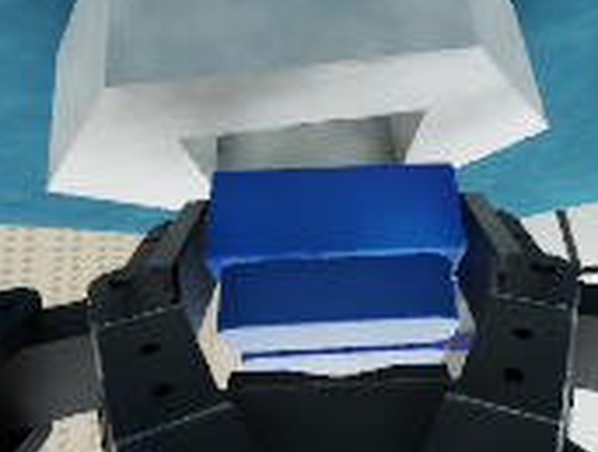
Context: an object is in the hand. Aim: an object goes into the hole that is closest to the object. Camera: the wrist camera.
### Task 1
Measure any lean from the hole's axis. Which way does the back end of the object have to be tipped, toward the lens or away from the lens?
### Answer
Away from the lens
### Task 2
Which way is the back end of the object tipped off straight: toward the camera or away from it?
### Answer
The back end is tipped toward the camera.
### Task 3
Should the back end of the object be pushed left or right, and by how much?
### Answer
Right, 6°
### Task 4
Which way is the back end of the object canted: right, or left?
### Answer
It's canted left.
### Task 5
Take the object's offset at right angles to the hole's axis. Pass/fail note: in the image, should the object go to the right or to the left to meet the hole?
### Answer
To the left
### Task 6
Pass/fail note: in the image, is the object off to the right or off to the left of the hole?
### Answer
Off to the right
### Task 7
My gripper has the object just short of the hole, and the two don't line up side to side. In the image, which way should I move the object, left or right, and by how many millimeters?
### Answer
Left, 6 mm
